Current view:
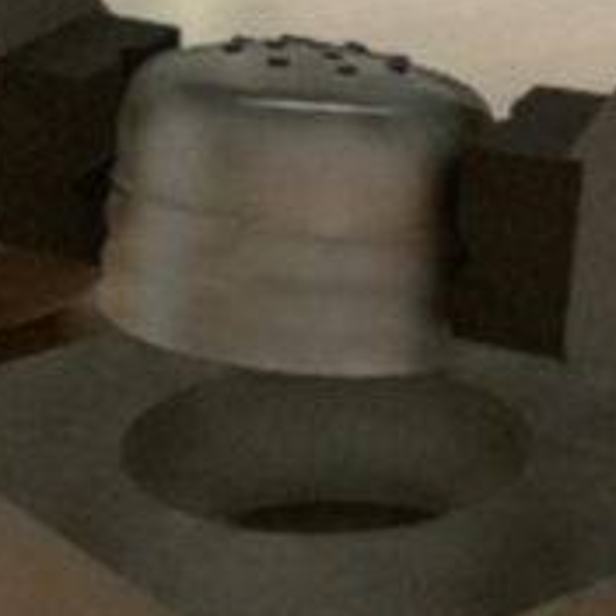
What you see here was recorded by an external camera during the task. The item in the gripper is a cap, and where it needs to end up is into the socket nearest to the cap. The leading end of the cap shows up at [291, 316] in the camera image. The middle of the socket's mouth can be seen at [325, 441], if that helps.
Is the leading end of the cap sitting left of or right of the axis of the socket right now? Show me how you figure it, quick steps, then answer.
Leading end at [291, 316], socket at [325, 441]
Gap along the axis ≈ 6.0 mm
Pushed straight in, it lands at [293, 382]
Its miss has a component of 30.7 px left
Scale that way ≈ 11.96 px/mm
Offset = 30.7 / 11.96 = 2.6 mm
So: Left

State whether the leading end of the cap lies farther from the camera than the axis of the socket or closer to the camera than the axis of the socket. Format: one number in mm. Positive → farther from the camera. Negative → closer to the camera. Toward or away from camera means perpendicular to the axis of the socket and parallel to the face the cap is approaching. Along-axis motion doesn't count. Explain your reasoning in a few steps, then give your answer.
Leading end at [291, 316], socket at [325, 441]
Gap along the axis ≈ 6.0 mm
Pushed straight in, it lands at [293, 382]
Its miss has a component of 59.4 px farther from the camera
Scale that way ≈ 4.77 px/mm
Offset = 59.4 / 4.77 = 12.5 mm
So: 12.5

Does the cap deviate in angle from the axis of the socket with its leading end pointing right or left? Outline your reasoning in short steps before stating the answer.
Leading end at [291, 316]
20 mm back along its center line: [315, 77]
If it were straight, that would be at [283, 81]
The difference has a component of 32.2 px right
At about 12.4 px/mm, that's 32.2 / 12.4 = 2.6 mm
Its top leans asin(2.6 / 20) = 7° that way, so its leading end points left
So: Left

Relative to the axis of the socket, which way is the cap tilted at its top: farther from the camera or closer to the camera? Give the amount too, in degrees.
Farther, 6°

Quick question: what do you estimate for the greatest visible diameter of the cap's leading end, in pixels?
386 px

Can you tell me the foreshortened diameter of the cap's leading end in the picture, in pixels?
103 px

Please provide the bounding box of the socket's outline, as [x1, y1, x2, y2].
[119, 362, 533, 534]

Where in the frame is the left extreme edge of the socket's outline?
[119, 447]

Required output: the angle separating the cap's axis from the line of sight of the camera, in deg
75°

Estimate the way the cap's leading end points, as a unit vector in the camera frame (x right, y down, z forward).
[-0.10, 0.91, 0.39]
